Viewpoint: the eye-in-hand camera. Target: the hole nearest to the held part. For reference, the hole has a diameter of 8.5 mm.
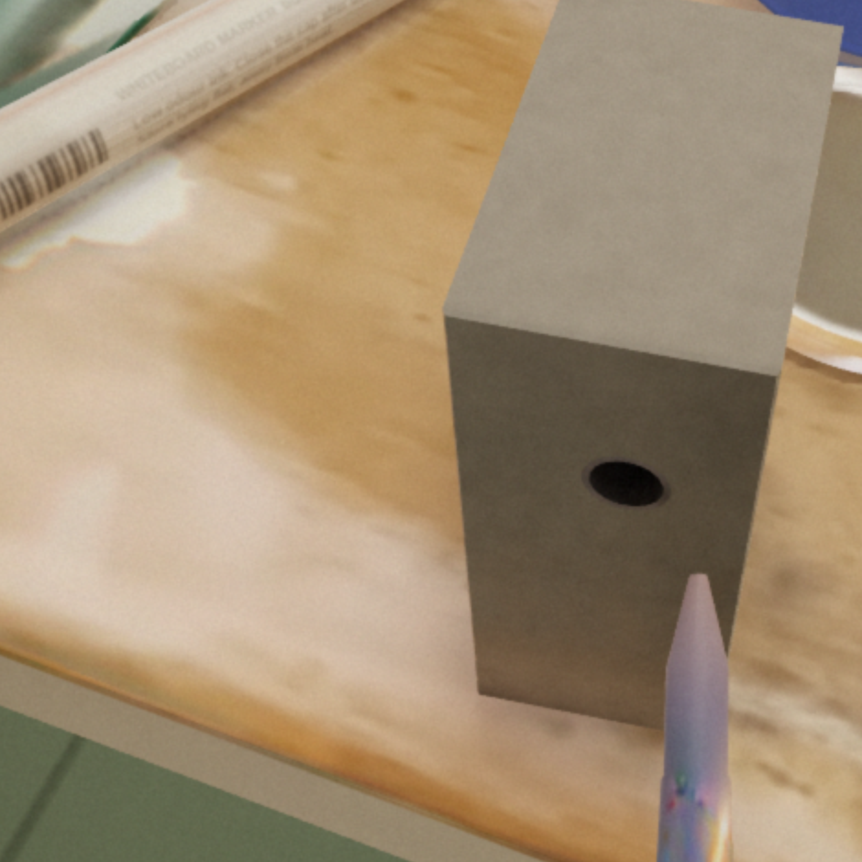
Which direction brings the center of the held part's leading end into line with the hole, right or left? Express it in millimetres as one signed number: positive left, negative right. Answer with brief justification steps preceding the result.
Leading end at (698, 576), hole at (626, 484)
Gap along the axis ≈ 8.6 mm
Pushed straight in, it lands at (711, 511)
Its miss has a component of 89.3 px right
Scale that way ≈ 8.89 px/mm
Offset = 89.3 / 8.89 = 10.0 mm
So: 10.0

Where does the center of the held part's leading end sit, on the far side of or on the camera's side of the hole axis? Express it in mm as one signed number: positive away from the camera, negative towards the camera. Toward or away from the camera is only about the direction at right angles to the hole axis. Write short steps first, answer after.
Leading end at (698, 576), hole at (626, 484)
Gap along the axis ≈ 8.6 mm
Pushed straight in, it lands at (711, 511)
Its miss has a component of 7.3 px away from the camera
Scale that way ≈ 4.91 px/mm
Offset = 7.3 / 4.91 = 1.5 mm
So: 1.5

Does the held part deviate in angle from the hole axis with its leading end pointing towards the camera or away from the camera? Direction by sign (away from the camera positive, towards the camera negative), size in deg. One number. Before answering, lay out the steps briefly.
If it were straight, the held part would be seen about 59° from end-on
It's seen about 73° from end-on
Its back end leans 73 - 59 = 14° away from the camera, so its leading end points towards the camera
So: -14
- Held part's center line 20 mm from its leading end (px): (696, 763)
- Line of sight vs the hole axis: 57°
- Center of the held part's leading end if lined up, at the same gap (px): (609, 548)
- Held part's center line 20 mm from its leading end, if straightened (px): (663, 744)
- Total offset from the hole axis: 10.2 mm
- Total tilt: 17°
